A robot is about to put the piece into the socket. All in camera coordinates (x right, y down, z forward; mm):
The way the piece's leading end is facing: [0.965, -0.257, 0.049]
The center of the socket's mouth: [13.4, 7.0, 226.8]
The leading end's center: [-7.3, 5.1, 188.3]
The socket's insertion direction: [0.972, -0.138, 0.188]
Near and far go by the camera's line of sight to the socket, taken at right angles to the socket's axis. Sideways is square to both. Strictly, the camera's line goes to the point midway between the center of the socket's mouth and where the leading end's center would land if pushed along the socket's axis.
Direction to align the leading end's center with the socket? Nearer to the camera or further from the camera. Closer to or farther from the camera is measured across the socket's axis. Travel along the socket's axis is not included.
Further
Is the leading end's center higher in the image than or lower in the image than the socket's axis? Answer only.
Higher
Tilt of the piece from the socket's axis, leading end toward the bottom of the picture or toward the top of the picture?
Up
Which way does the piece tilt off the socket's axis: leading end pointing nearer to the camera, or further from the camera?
Nearer
